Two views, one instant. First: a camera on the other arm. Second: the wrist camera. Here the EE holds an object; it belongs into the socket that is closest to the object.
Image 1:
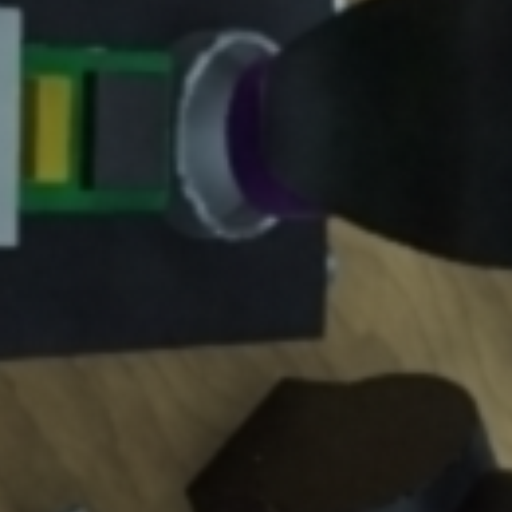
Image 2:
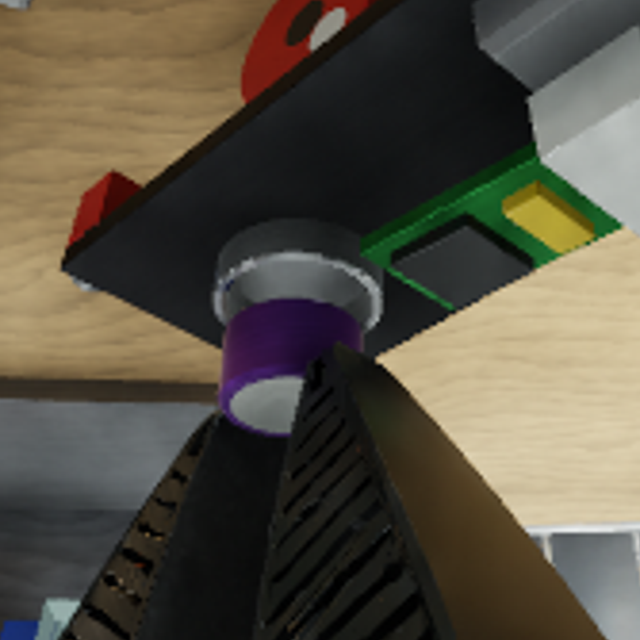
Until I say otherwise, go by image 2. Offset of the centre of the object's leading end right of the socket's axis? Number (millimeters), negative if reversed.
-0.2
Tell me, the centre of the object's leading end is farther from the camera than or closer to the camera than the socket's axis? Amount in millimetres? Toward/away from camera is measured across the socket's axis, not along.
Farther, 0.2 mm
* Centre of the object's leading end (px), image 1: (272,135)
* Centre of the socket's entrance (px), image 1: (243,135)
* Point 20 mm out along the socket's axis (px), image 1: (393,136)
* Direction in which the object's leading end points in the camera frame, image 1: [-0.70, -0.04, 0.71]
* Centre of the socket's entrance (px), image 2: (297,306)
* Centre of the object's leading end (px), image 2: (294,332)
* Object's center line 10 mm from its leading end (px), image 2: (290,406)
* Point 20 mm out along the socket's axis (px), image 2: (286,454)
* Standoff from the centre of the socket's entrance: 3.8 mm
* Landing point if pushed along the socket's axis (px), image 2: (296,306)
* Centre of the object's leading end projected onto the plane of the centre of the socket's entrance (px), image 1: (245,135)
